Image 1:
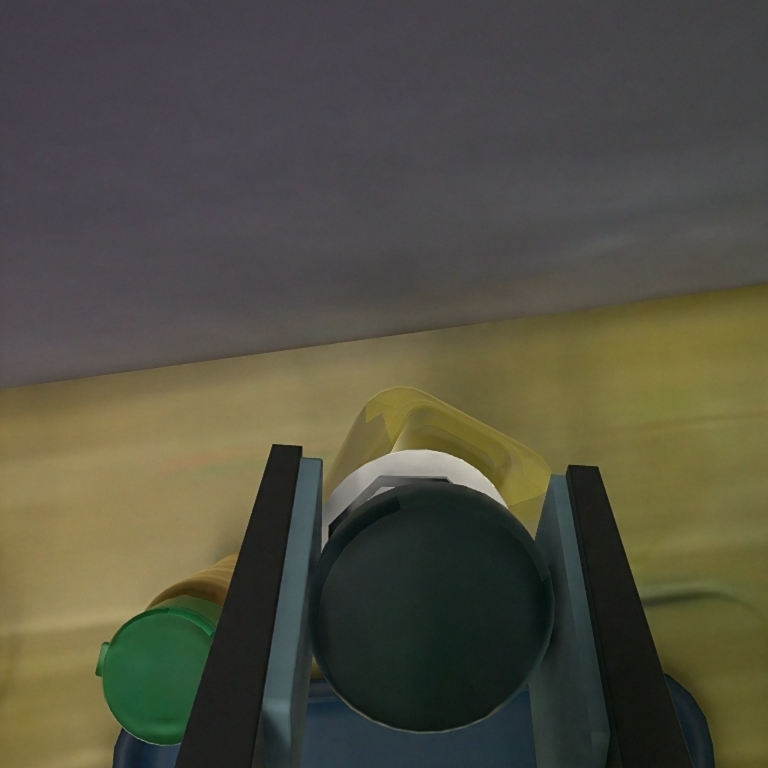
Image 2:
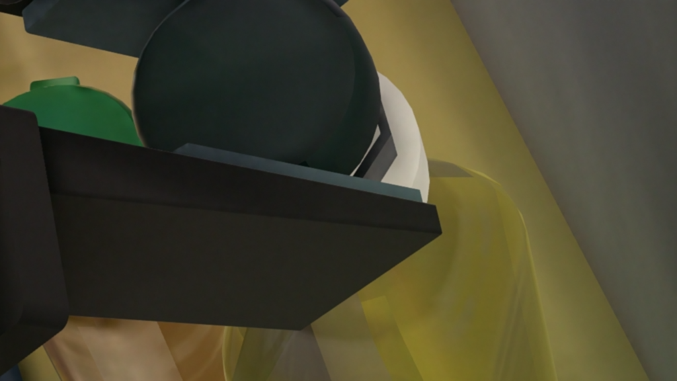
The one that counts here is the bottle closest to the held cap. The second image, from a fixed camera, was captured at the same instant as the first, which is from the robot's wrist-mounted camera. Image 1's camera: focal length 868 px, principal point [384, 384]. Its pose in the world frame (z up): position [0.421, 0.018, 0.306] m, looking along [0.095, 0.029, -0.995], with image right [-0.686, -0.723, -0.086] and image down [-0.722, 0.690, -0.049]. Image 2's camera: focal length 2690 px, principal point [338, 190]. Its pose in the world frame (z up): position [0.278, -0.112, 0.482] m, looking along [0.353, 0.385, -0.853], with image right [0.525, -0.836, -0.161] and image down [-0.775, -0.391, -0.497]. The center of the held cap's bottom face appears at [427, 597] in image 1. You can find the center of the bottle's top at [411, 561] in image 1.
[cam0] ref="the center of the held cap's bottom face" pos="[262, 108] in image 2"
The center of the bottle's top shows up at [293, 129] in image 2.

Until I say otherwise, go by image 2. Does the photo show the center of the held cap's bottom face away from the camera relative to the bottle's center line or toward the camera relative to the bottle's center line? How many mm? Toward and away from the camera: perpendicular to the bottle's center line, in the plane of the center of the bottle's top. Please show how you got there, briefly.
Leading end at [262, 108], bottle at [293, 129]
Gap along the axis ≈ 11.6 mm
Pushed straight on, it lands at [277, 153]
Its miss has a component of 17.4 px toward the camera
Scale that way ≈ 6.19 px/mm
Offset = 17.4 / 6.19 = 2.8 mm
=> toward, 2.8 mm

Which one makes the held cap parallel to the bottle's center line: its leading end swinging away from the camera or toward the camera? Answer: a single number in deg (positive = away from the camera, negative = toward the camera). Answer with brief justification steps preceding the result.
If it were straight, the held cap would be seen about 34° from end-on
It's seen about 29° from end-on
Its tail end leans 34 - 29 = 5° toward the camera, so its leading end points away from the camera
=> -5
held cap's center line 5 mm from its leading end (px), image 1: [430, 607]
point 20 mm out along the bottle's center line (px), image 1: [402, 586]
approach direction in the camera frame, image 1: [0.09, 0.05, 1.00]
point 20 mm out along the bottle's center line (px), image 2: [266, 49]
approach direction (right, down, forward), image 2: [0.16, 0.50, 0.85]
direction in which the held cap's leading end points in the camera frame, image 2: [0.21, 0.40, 0.89]
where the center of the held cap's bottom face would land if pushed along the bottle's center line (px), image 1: [430, 582]

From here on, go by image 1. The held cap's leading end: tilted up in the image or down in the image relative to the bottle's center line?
up

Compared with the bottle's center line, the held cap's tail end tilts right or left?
right

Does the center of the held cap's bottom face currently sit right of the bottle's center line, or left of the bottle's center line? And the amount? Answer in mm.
right, 2.9 mm

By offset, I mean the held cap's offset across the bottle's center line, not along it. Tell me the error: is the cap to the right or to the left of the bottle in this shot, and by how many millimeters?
To the right, 2.9 millimeters
